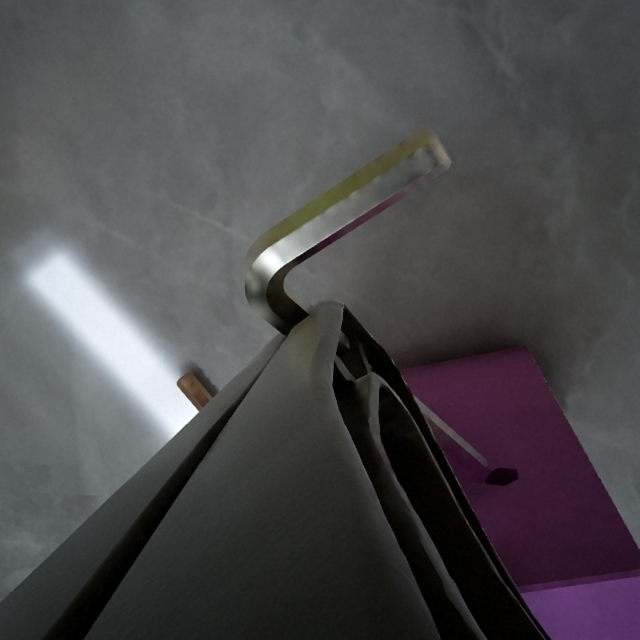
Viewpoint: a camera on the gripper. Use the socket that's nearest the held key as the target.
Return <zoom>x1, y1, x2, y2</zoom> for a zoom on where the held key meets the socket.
<zoom>370, 350, 610, 590</zoom>
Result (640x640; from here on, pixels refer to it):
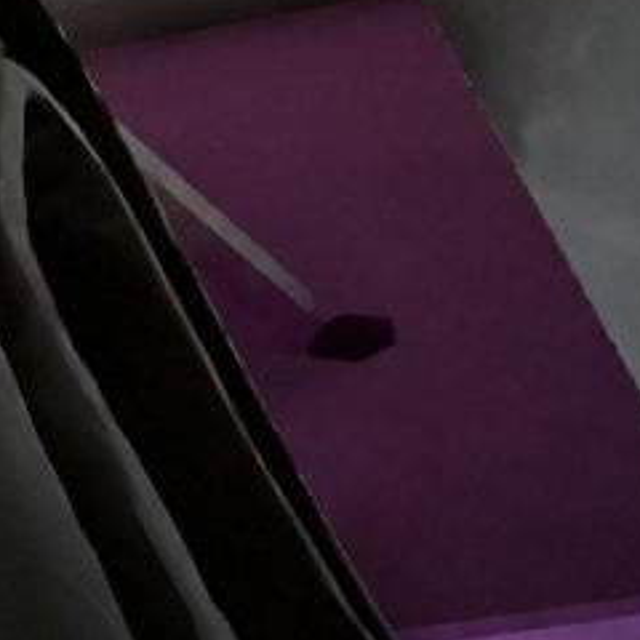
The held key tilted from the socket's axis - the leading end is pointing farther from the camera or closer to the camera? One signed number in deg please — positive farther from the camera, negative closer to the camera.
+37
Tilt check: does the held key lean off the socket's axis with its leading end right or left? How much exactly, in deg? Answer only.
17 degrees right
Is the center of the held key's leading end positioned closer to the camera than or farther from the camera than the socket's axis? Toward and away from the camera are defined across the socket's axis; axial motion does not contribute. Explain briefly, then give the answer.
Leading end at [290, 326], socket at [350, 337]
Gap along the axis ≈ 3.8 mm
Pushed straight in, it lands at [301, 382]
Its miss has a component of 37.5 px closer to the camera
Scale that way ≈ 8.77 px/mm
Offset = 37.5 / 8.77 = 4.3 mm
So: closer
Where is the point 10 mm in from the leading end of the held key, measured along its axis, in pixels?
[221, 265]
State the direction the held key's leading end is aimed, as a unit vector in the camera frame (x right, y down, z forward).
[0.53, 0.48, 0.70]
